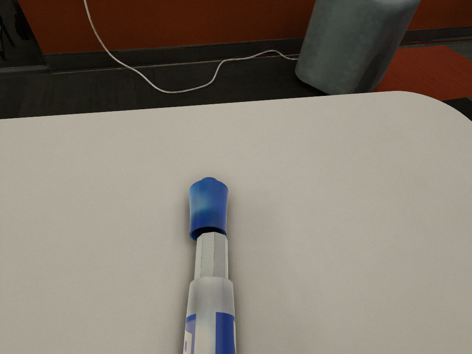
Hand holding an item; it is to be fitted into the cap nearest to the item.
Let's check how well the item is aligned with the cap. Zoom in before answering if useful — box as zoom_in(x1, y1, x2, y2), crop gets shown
zoom_in(120, 184, 290, 354)
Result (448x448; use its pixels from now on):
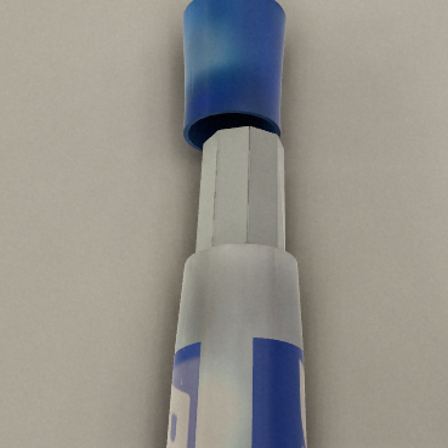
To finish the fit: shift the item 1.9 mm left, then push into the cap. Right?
Not yet. Tilt the item's back end 2° away from the camera, pivoting on its leading end. Then make that move, and guide it straight in.
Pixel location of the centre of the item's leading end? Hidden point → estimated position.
[244, 146]
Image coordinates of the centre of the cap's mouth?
[232, 134]
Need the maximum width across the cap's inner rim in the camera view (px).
88 px
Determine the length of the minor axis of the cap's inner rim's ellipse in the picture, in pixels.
41 px
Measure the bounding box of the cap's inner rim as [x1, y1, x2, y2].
[188, 113, 276, 154]
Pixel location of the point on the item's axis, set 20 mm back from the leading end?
[240, 273]
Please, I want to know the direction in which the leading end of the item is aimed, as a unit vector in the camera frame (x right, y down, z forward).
[-0.04, -0.74, 0.67]
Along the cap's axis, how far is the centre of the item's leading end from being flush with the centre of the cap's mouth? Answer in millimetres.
2.3 mm
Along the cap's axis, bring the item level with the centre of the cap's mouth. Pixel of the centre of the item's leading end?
[244, 133]
